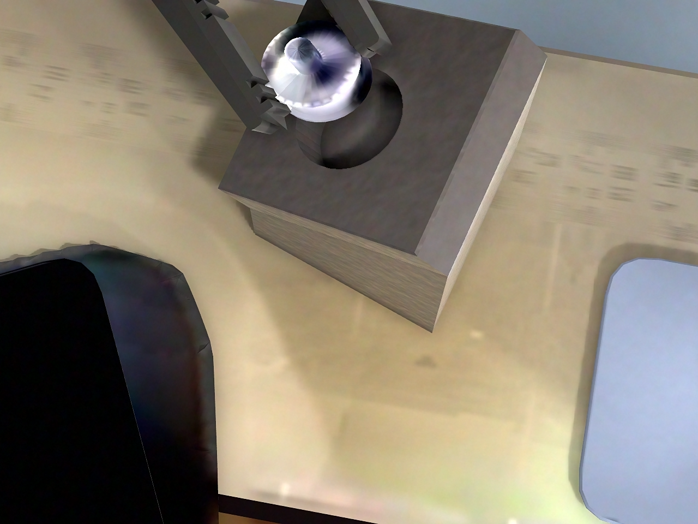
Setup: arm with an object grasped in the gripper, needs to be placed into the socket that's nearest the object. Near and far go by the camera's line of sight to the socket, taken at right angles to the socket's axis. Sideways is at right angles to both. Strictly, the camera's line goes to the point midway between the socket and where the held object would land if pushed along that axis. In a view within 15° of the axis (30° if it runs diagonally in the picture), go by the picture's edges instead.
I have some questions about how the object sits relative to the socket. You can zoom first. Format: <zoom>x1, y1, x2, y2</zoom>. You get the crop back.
<zoom>180, 0, 450, 270</zoom>
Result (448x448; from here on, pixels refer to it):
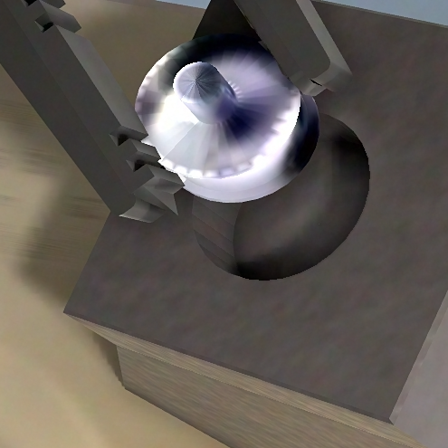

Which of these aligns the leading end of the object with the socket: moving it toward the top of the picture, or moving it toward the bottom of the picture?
down

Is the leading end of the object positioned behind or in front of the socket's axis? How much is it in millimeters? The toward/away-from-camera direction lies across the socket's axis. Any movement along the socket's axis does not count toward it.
10.7 mm behind

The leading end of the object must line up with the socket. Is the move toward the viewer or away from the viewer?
toward

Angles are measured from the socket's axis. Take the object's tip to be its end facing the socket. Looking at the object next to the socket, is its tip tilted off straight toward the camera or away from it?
Its tip is tilted off away from the camera.

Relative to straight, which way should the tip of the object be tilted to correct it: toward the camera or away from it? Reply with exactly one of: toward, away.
toward

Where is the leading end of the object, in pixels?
(238, 131)

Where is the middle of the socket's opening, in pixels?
(278, 194)

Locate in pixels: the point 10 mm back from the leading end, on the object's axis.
(207, 99)

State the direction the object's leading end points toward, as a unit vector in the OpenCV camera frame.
[0.40, 0.33, 0.85]

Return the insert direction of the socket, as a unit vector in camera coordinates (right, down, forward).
[0.56, 0.35, 0.75]

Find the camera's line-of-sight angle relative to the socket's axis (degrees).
44

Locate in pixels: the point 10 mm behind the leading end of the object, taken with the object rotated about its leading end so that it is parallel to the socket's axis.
(195, 99)

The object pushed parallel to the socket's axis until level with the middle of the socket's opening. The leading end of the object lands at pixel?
(249, 139)
